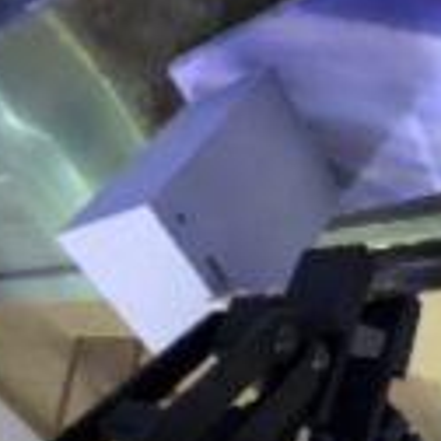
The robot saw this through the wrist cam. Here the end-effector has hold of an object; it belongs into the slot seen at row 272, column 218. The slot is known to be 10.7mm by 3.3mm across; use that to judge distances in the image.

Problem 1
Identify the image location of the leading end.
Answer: (216, 308)
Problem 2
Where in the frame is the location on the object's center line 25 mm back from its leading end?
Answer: (292, 296)
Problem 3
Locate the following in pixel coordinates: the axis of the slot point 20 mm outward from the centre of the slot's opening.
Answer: (275, 261)
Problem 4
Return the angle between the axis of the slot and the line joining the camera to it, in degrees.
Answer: 49°
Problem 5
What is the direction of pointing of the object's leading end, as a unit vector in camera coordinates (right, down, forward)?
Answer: [-0.74, 0.15, 0.65]
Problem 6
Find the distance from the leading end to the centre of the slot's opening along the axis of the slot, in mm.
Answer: 1.1 mm
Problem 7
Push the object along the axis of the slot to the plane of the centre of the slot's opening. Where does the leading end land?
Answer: (213, 308)
